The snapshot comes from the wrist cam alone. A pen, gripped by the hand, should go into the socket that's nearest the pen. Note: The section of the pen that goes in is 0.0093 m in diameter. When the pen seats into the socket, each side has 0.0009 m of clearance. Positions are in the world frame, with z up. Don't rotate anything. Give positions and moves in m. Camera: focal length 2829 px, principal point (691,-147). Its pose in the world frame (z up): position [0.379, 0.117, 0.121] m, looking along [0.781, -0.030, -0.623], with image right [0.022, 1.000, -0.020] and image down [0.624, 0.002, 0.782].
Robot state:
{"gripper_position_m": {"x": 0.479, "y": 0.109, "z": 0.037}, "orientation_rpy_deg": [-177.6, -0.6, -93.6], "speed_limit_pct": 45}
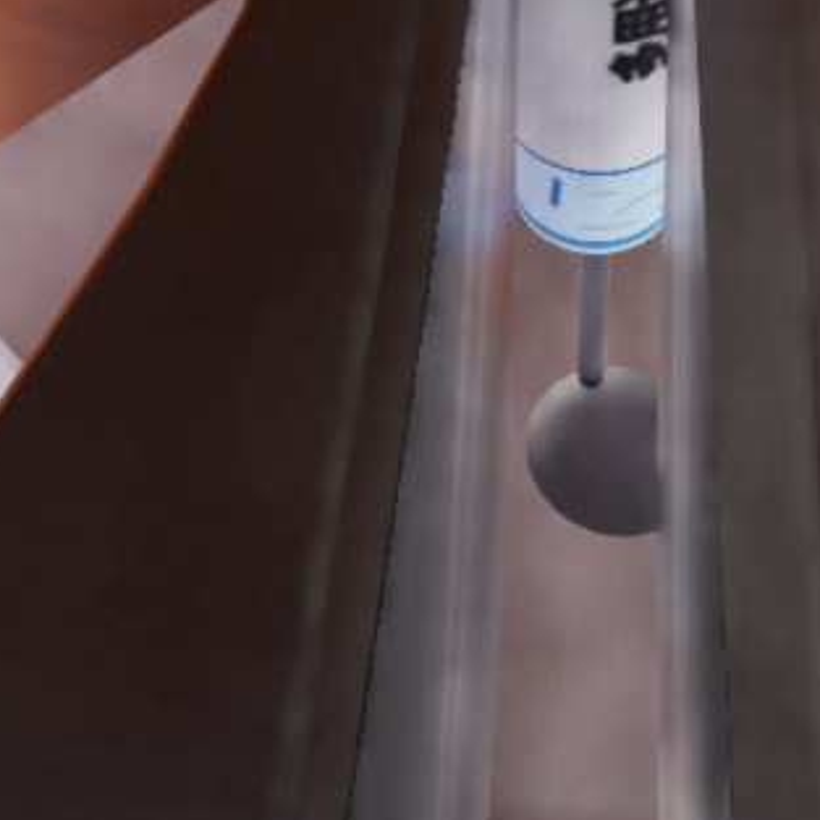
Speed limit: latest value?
45%
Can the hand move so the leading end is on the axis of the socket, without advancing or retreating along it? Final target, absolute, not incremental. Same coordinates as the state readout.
{"x": 0.479, "y": 0.111, "z": 0.040}
